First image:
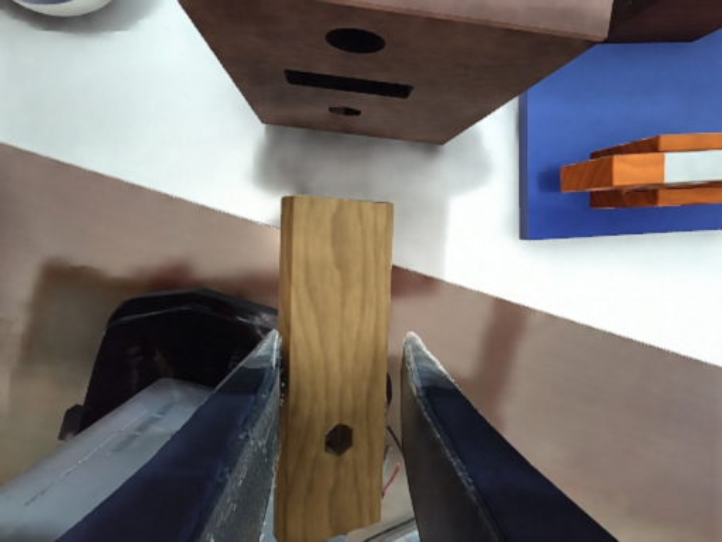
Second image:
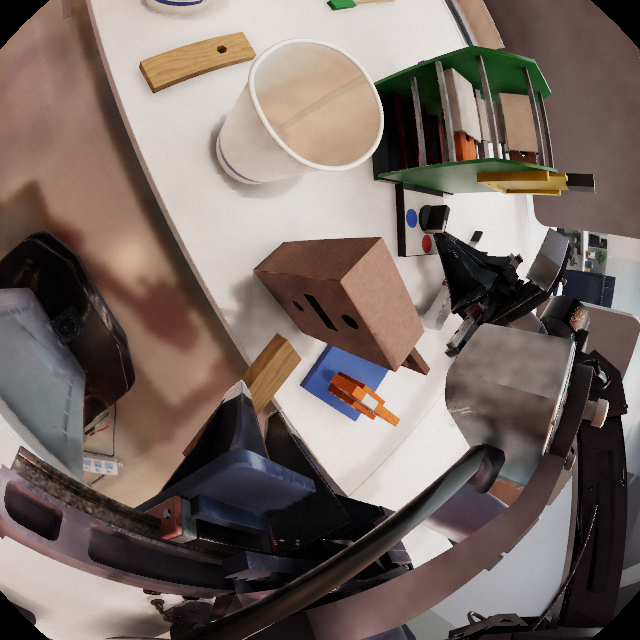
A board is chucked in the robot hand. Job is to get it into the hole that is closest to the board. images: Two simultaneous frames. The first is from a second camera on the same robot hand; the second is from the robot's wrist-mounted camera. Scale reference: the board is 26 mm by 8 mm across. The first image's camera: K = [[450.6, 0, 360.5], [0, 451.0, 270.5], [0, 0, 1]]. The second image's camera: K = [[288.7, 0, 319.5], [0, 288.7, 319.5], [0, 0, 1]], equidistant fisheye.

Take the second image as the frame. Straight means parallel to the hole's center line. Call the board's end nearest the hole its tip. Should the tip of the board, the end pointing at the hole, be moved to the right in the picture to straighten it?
Yes
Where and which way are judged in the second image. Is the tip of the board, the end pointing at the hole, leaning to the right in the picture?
No
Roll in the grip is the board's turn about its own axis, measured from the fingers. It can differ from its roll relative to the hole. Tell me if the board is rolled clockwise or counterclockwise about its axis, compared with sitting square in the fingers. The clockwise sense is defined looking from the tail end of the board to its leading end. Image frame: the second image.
clockwise
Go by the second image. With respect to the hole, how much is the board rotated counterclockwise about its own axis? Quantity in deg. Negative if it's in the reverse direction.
-26
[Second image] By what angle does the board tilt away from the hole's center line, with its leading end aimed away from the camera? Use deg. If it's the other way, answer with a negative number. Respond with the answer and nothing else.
0
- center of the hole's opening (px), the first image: (348, 84)
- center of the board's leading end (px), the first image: (339, 199)
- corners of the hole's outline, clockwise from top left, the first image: (283, 68), (414, 86), (406, 98), (287, 83)
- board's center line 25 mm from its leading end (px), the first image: (336, 306)
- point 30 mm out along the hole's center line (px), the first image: (336, 218)
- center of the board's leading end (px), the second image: (290, 346)
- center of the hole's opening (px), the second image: (321, 313)
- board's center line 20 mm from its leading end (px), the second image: (267, 375)
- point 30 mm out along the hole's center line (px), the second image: (284, 352)
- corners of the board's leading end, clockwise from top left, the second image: (276, 332), (288, 339), (302, 359), (292, 352)
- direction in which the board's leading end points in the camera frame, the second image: [0.59, -0.75, 0.29]
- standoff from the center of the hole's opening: 26 mm
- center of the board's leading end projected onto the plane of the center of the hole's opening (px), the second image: (321, 313)
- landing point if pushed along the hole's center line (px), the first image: (350, 85)
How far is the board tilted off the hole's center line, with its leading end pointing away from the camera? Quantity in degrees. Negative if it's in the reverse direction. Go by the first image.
2
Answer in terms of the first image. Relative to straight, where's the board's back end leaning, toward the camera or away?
It's leaning toward the camera.
